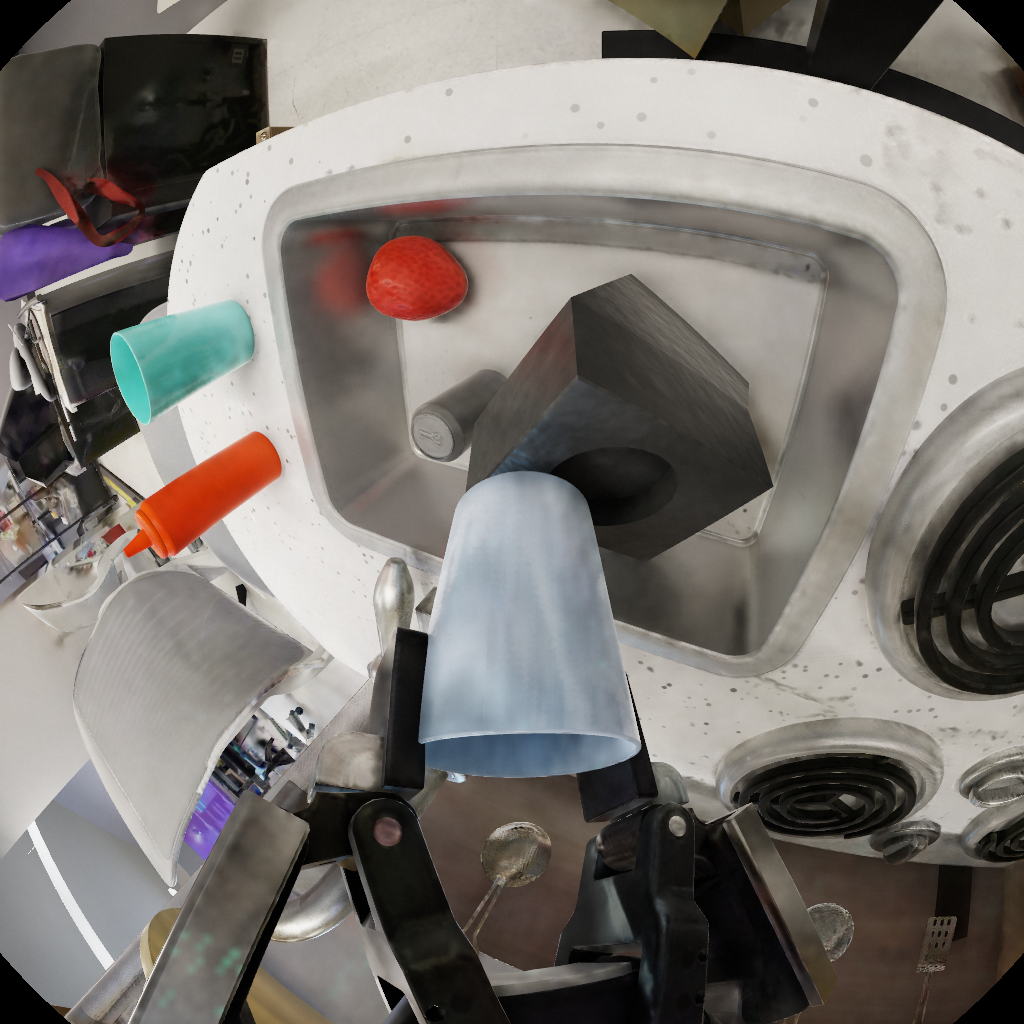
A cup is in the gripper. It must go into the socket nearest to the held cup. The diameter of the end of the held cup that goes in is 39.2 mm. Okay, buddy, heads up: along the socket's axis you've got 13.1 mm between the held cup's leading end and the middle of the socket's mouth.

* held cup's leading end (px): [522, 518]
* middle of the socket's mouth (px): [610, 491]
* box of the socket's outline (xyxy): [542, 447, 678, 525]
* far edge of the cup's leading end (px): [528, 558]
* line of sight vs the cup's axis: 49°
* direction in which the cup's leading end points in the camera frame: [-0.01, -0.74, 0.67]
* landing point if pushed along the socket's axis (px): [523, 480]
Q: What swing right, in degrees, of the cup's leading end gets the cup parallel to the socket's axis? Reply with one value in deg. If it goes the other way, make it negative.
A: +5
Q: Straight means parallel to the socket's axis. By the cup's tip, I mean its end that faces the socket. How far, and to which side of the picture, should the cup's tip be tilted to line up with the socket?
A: 5° to the right
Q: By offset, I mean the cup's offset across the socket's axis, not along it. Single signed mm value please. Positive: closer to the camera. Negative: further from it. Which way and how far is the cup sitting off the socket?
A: 6.5
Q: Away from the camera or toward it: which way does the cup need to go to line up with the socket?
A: away
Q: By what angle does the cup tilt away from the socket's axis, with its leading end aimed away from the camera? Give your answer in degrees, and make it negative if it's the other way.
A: +10
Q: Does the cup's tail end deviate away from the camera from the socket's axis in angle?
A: no
